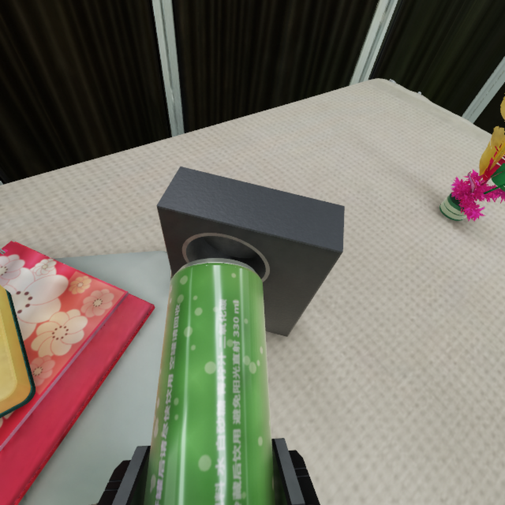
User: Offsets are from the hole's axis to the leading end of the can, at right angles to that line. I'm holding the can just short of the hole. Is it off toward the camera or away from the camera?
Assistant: It's off toward the camera.
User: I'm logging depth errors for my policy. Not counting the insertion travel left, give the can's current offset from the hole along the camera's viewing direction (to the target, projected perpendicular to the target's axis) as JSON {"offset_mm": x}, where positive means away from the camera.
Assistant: {"offset_mm": -19}
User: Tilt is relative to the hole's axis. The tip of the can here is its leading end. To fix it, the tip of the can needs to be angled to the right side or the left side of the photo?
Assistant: It needs to be angled to the right side.
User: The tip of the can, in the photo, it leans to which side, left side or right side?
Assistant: left
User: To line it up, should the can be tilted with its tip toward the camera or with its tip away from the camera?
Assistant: Tilt it 3.1° with its tip away from the camera.
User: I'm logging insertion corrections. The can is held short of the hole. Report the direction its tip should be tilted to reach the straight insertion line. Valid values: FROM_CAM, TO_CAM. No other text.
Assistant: FROM_CAM
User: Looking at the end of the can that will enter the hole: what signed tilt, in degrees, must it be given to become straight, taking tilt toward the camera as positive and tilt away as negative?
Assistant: -3.1°
